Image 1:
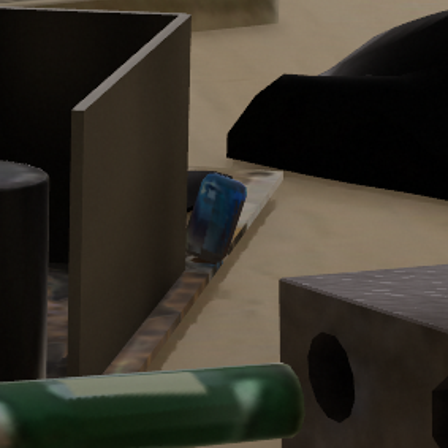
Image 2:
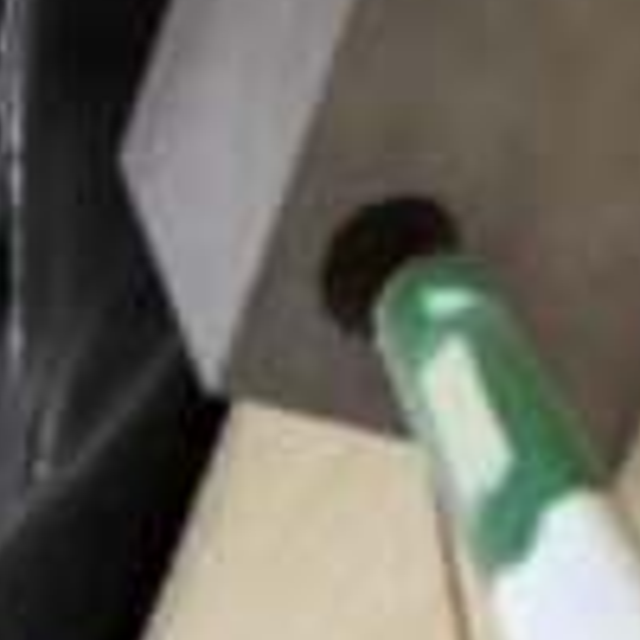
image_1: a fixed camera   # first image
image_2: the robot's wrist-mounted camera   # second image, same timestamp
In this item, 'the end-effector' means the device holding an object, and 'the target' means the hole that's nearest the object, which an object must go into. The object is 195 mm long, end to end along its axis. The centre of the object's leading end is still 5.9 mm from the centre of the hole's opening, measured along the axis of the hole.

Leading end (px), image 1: (287, 399)
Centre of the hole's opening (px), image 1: (331, 377)
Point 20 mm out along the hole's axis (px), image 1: (181, 391)
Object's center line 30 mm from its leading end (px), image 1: (60, 419)
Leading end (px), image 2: (433, 311)
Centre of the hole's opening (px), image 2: (389, 266)
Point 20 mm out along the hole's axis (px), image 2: (451, 393)
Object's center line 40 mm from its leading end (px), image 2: (570, 575)
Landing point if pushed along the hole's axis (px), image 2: (415, 275)
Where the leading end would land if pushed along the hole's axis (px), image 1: (330, 395)
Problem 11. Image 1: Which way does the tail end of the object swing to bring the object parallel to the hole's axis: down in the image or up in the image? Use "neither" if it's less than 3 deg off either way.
neither
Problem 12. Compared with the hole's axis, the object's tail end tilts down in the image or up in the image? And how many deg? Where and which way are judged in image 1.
Up, 1 deg
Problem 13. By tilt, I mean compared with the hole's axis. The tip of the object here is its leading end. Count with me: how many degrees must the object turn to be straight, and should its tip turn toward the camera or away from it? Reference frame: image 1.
2 degrees, toward the camera.
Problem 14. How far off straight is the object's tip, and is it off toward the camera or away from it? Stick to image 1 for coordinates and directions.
2°, away from the camera
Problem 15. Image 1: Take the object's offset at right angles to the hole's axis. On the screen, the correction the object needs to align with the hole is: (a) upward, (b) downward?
(a) upward
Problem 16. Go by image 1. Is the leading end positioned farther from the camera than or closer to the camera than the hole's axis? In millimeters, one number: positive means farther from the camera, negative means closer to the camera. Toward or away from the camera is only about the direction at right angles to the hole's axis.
1
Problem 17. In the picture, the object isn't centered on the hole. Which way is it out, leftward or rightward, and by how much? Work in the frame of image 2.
Rightward, 2 mm
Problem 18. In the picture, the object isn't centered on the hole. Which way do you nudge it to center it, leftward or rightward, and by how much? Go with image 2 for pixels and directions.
Leftward, 2 mm
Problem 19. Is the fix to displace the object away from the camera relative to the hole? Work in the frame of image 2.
No
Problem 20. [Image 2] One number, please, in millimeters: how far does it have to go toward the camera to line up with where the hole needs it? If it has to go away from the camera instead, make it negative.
+2 mm
